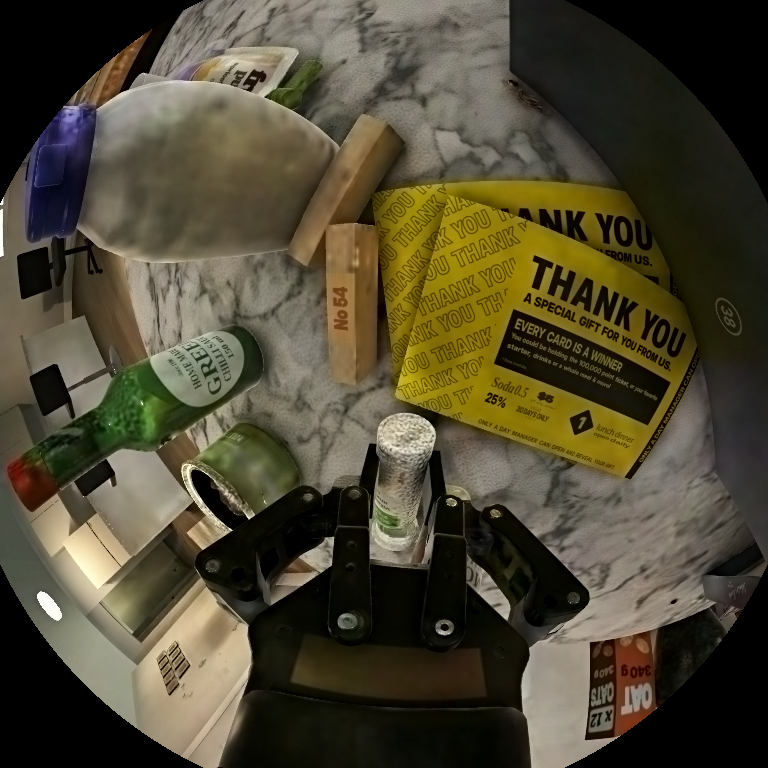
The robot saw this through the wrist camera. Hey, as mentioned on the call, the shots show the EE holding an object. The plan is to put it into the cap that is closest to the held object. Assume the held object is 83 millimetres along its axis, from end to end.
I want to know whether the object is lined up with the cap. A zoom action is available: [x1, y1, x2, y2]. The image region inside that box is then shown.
[320, 400, 490, 570]
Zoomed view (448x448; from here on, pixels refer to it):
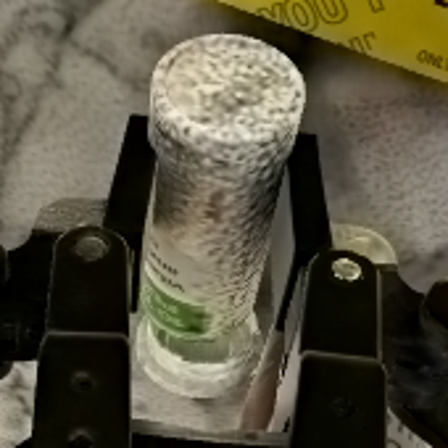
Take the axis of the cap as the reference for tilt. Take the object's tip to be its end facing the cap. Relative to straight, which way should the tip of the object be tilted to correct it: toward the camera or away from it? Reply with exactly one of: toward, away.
toward
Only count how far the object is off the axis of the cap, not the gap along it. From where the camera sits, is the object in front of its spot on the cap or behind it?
behind
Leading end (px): (195, 305)
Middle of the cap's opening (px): (203, 321)
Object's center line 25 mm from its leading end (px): (203, 255)
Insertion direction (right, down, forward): [-0.09, 0.90, 0.42]
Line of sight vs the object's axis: 29°
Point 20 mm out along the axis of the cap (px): (213, 272)
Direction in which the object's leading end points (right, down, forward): [-0.05, 0.82, 0.58]
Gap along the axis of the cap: 3.0 mm
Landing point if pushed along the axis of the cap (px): (194, 312)
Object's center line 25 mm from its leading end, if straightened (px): (206, 240)
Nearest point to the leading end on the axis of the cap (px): (205, 314)
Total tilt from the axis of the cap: 11°
